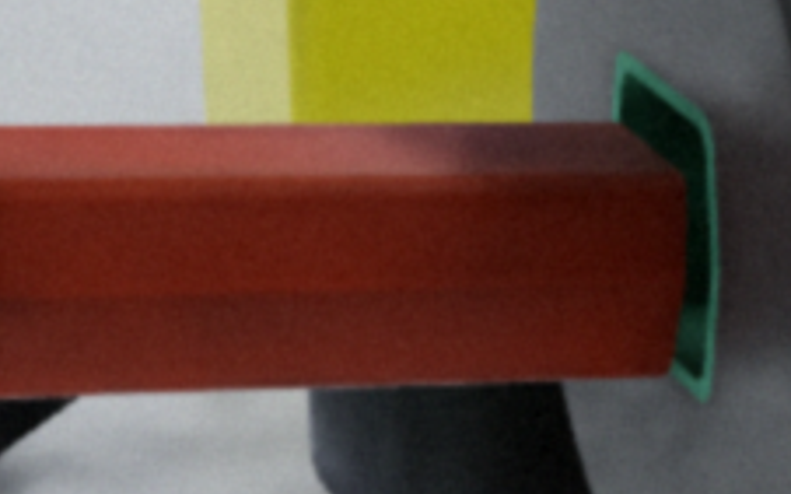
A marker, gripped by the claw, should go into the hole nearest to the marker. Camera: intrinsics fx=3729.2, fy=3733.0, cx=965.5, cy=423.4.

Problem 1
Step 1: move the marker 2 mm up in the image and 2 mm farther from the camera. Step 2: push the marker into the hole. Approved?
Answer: Not yet. Tilt the marker's rear end 4° down in the image and 2° farther from the camera, pivoting on its leading end. Then make that move, and slide it straight in.
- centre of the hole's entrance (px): (662, 223)
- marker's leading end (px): (644, 247)
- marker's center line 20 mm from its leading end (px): (404, 252)
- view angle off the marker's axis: 70°
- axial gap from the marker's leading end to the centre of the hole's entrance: 2 mm
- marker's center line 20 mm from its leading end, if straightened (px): (403, 271)
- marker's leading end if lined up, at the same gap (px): (633, 226)
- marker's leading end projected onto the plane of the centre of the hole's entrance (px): (673, 245)
